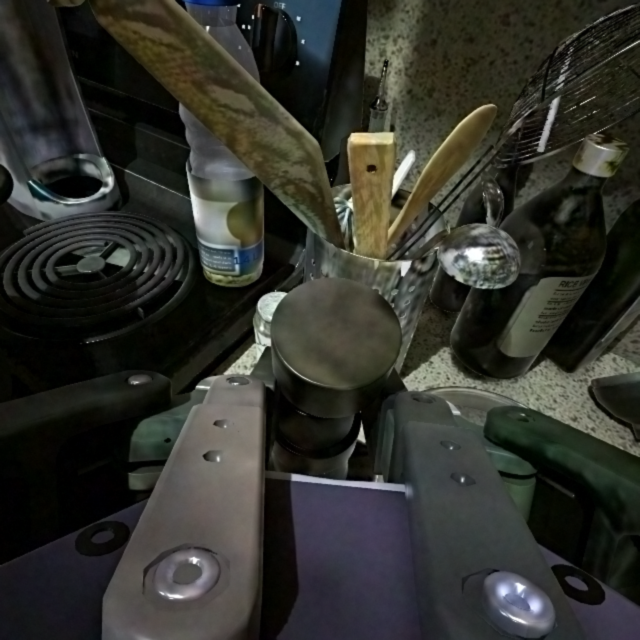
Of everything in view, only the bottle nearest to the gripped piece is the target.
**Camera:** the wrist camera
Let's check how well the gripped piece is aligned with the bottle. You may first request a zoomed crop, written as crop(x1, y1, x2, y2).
crop(210, 230, 450, 470)
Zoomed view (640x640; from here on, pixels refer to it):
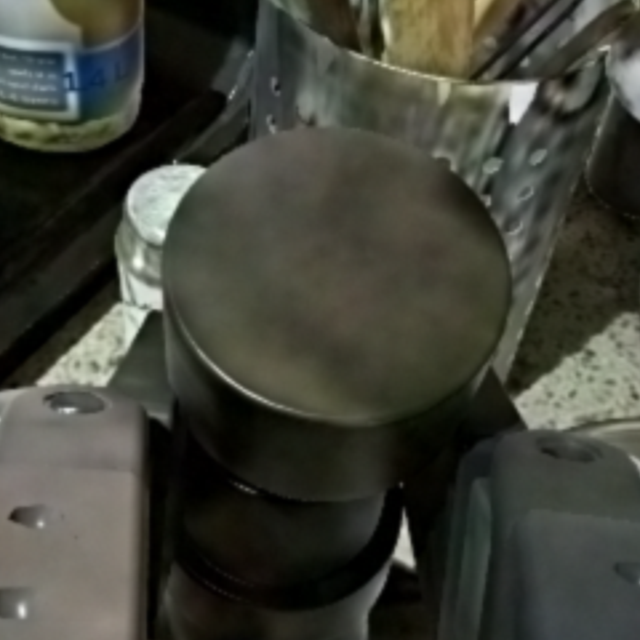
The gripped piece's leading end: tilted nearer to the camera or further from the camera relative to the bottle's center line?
Further
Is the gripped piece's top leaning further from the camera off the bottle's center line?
No
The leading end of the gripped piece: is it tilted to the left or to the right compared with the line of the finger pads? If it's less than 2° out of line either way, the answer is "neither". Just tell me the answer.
neither
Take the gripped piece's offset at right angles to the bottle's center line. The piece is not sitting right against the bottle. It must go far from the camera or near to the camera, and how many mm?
Far from the camera, by 2.7 mm.
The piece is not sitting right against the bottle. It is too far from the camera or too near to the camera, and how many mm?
Too near to the camera, by 2.7 mm.
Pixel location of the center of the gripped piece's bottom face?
[319, 362]
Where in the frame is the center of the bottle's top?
[291, 403]
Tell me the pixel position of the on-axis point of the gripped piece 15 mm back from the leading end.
[333, 284]
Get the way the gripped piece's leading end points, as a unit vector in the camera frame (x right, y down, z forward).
[-0.06, 0.55, 0.83]
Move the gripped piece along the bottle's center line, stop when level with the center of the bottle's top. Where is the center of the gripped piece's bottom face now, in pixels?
[309, 426]
